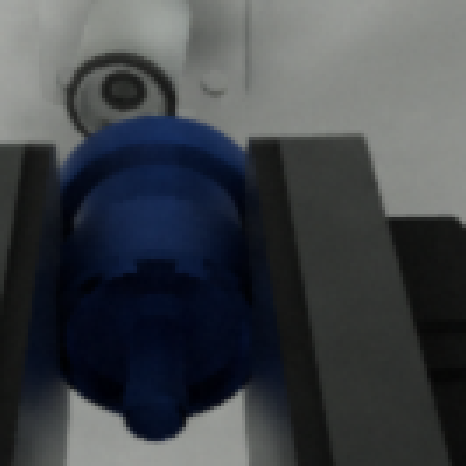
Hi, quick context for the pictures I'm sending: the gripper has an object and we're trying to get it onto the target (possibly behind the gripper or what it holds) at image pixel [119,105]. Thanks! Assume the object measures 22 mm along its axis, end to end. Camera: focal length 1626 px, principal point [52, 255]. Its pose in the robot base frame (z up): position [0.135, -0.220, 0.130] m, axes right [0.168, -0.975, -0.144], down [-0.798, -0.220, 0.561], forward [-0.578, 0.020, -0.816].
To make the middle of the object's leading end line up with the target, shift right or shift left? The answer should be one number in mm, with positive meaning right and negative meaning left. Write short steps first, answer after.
Leading end at [157, 202], target at [119, 105]
Gap along the axis ≈ 12.9 mm
Pushed straight on, it lands at [173, 109]
Its miss has a component of 52.9 px right
Scale that way ≈ 13.39 px/mm
Offset = 52.9 / 13.39 = 4.0 mm
Answer: -4.0
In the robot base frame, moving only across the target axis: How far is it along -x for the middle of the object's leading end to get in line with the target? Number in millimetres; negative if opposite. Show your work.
Move right ≈ -4.0 mm, along [0.03, -1.00, 0.00]
Move farther from the camera ≈ 0.5 mm, along [-1.00, -0.03, 0.00]
x: -4.0 × 0.03 + 0.5 × -1.0 = -0.6 mm
Answer: 0.6
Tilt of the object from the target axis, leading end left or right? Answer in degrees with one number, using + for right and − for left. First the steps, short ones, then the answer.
Leading end at [157, 202]
20 mm back along its center line: [159, 395]
If it were straight, that would be at [125, 385]
The difference has a component of 35.0 px right
At about 17.23 px/mm, that's 35.0 / 17.23 = 2.0 mm
Its rear end leans asin(2.0 / 20) = 6° that way, so its leading end points left
Answer: -6
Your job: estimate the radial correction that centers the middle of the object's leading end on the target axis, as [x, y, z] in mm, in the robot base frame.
[-0.6, 3.9, 0.0]
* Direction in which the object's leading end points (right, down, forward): [0.05, -0.59, 0.81]
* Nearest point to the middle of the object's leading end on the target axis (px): [99, 197]
